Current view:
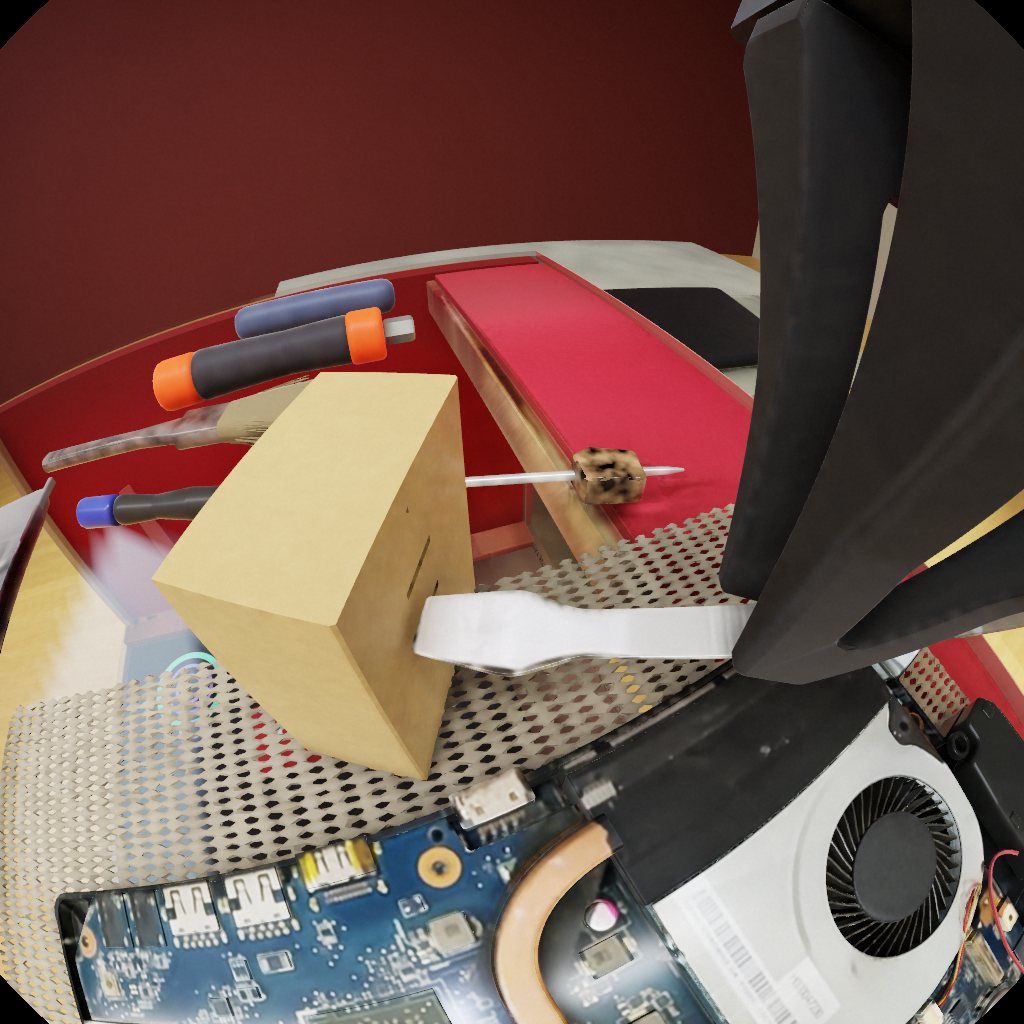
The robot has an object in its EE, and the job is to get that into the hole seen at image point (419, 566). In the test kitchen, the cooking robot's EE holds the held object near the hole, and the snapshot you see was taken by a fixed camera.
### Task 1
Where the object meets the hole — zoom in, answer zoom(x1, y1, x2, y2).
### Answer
zoom(300, 400, 690, 790)
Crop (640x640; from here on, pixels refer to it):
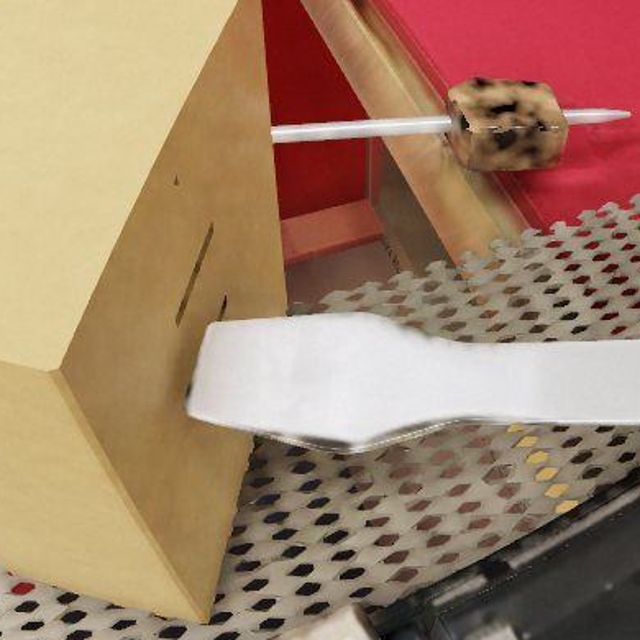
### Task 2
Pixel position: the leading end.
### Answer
(189, 369)
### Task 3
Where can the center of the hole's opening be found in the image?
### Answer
(195, 272)
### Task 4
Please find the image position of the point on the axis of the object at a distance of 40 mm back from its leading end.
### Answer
(607, 380)
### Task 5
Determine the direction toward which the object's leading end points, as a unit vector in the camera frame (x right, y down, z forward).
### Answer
[-0.98, 0.01, 0.18]
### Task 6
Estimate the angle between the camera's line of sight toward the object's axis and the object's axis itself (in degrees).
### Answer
68.5°
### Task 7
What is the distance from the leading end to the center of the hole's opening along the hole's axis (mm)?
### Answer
1.3 mm
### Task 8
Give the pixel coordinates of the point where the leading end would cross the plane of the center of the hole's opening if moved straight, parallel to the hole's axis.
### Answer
(177, 367)
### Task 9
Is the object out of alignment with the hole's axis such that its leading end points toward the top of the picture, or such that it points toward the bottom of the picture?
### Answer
down
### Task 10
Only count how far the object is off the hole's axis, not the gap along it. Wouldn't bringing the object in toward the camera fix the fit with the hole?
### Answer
No
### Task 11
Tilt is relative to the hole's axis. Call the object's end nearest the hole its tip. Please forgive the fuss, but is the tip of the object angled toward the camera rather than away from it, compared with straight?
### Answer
No
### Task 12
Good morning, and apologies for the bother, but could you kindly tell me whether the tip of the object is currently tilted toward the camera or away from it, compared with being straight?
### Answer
Away
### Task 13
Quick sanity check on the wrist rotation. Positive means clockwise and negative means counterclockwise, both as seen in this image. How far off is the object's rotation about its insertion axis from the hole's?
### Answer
-13.6°
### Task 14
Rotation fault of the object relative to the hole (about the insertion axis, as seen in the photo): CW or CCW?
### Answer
CCW
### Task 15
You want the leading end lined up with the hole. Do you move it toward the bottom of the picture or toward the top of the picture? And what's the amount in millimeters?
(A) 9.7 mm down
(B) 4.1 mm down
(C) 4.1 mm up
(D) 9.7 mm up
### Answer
D
